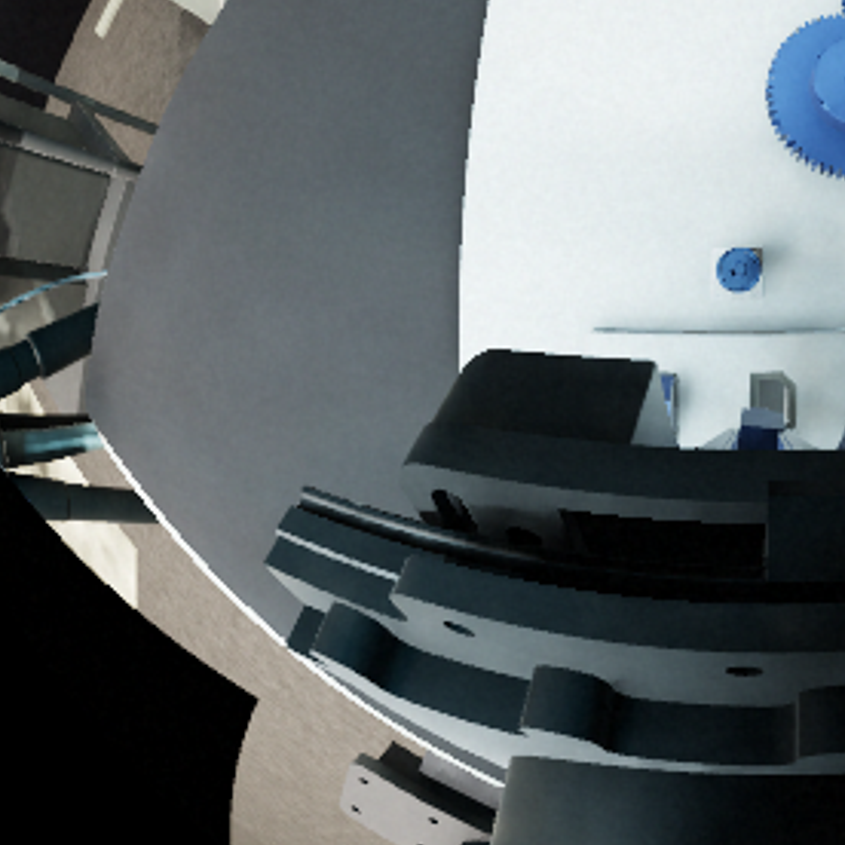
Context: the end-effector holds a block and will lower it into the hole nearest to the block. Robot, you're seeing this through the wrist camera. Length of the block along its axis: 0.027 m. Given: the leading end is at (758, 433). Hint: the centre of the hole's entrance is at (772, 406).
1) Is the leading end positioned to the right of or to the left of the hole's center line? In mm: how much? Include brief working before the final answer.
Leading end at (758, 433), hole at (772, 406)
Gap along the axis ≈ 11.9 mm
Pushed straight in, it lands at (755, 424)
Its miss has a component of 16.9 px to the left
Scale that way ≈ 3.04 px/mm
Offset = 16.9 / 3.04 = 5.6 mm
Answer: Left, 5.6 mm

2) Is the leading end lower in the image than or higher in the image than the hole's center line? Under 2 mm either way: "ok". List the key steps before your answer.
Leading end at (758, 433), hole at (772, 406)
Gap along the axis ≈ 11.9 mm
Pushed straight in, it lands at (755, 424)
Its miss has a component of 17.4 px toward the bottom of the picture
Scale that way ≈ 2.89 px/mm
Offset = 17.4 / 2.89 = 6.0 mm
Answer: Lower

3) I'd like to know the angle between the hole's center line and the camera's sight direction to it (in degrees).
13°

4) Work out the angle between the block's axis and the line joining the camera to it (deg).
18°
